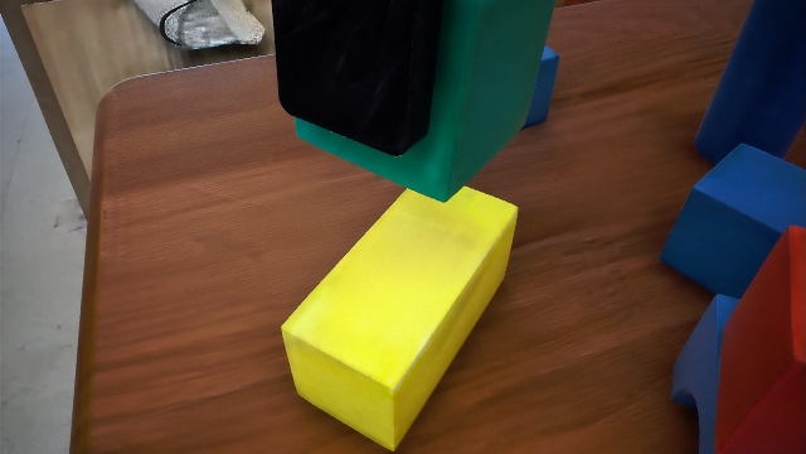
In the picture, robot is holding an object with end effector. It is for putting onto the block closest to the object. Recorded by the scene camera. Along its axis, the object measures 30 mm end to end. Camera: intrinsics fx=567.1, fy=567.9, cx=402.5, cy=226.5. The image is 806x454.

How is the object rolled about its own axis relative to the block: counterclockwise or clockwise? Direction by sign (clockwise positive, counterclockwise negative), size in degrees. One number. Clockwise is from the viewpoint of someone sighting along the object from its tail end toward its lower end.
2

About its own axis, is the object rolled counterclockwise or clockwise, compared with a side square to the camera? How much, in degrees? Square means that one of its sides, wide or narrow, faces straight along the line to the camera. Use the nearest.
Clockwise, 29°

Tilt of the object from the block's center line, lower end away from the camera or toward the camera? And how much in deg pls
Toward, 4°

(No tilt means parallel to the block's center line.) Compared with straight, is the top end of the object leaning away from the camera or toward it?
Away

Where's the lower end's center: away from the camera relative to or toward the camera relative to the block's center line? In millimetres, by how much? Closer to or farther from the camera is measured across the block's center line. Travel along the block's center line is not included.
Toward, 6.6 mm

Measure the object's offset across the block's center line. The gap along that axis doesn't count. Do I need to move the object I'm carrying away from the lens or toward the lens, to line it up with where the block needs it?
I need to move it away from the lens.

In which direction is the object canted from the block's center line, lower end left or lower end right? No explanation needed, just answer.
Left

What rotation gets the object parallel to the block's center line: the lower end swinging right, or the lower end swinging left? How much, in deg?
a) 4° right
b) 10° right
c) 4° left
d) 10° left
a

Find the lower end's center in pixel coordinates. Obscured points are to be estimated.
(415, 131)

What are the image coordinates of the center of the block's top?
(411, 260)

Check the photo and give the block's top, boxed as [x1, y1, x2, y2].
[277, 169, 520, 391]

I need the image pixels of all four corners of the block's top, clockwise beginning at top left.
(423, 169), (520, 205), (393, 391), (277, 326)

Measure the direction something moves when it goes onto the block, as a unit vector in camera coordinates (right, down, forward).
[0.01, 0.71, 0.70]

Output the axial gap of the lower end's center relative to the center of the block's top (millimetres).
40.0 mm

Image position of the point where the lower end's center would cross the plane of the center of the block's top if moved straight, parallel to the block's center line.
(413, 282)
